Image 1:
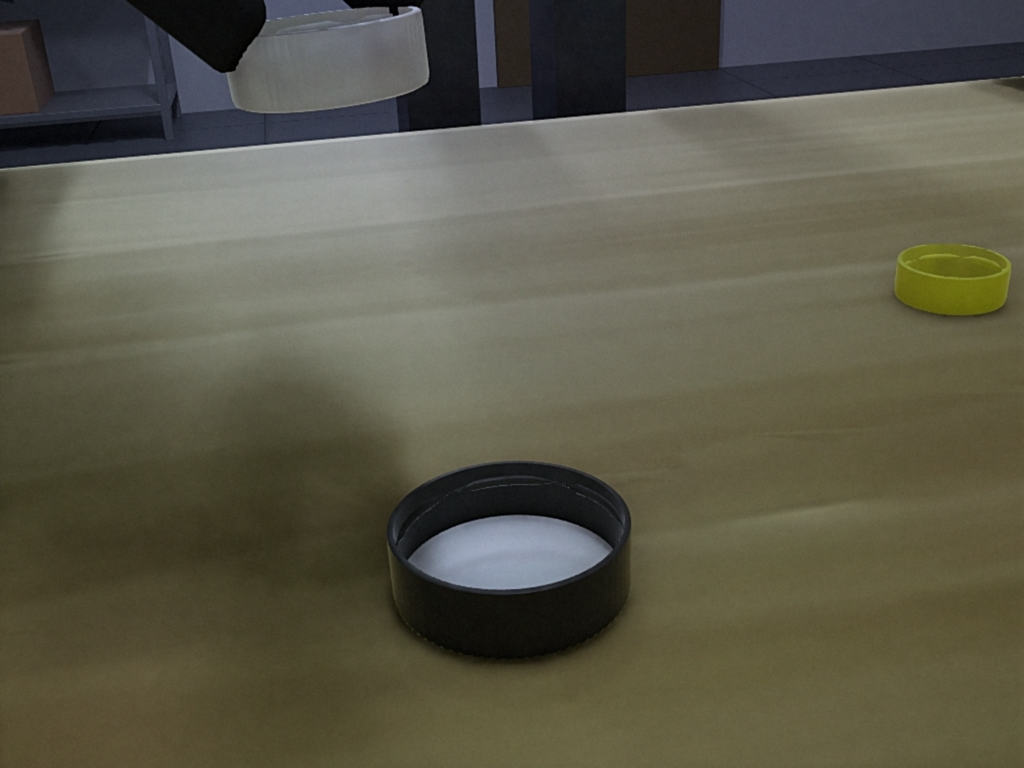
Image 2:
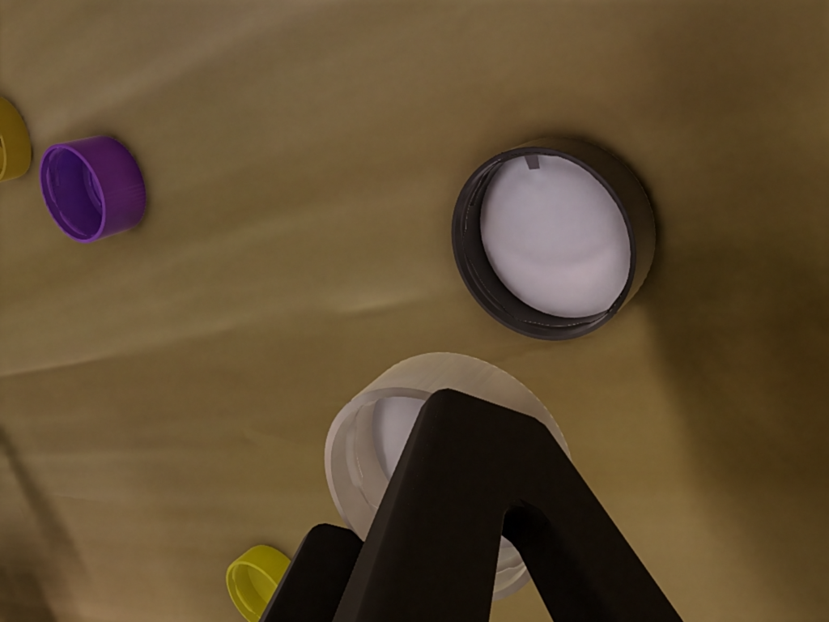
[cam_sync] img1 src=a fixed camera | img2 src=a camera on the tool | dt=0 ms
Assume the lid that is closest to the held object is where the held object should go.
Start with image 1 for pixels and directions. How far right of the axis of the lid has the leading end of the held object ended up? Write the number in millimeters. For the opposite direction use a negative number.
-23
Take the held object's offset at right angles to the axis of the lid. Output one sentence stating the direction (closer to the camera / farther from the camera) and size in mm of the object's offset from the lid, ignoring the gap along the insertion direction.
The object is 9 mm farther from the camera.
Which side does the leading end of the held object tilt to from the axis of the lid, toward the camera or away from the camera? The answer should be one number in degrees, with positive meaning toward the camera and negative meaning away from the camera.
3
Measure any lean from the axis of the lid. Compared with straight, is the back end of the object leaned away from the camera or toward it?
Away from the camera
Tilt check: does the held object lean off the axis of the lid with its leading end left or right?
right
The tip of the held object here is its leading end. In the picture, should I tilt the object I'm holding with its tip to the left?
Yes
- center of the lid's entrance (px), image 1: (508, 520)
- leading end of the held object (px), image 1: (332, 94)
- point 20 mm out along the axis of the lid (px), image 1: (503, 420)
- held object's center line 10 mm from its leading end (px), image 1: (321, 26)
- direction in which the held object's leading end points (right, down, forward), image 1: [0.10, 0.91, 0.40]
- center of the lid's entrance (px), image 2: (537, 247)
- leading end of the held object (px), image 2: (466, 453)
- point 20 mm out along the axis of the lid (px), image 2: (494, 276)
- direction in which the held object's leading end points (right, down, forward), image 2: [0.48, -0.38, 0.79]
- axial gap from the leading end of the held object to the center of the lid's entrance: 74 mm
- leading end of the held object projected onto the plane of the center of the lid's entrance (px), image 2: (647, 278)
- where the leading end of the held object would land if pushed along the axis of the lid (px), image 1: (379, 506)
